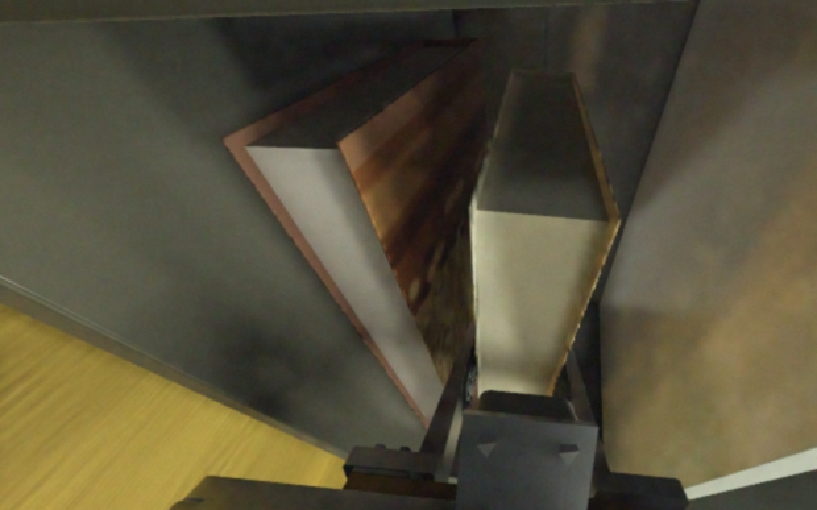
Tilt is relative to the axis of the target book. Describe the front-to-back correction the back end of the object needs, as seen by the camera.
Leaning toward the camera
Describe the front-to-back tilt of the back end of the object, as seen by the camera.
Leaning away from the camera
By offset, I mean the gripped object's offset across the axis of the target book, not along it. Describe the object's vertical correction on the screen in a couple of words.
Move it up
